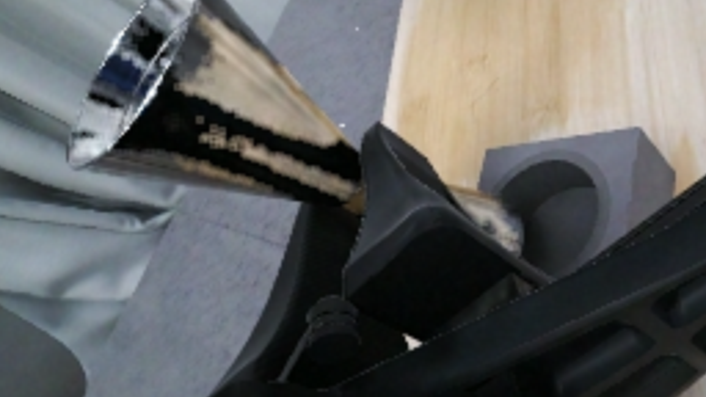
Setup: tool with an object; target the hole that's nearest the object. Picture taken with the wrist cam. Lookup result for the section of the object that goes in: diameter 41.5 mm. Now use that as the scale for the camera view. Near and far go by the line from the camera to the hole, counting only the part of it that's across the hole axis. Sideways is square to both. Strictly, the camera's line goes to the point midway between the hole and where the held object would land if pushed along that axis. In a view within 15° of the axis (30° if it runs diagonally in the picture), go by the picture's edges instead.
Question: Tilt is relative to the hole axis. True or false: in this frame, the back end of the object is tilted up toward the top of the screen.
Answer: False
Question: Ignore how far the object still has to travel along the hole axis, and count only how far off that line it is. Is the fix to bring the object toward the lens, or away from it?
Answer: Toward the lens, 11.2 mm.
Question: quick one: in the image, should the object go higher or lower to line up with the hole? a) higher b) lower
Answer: a
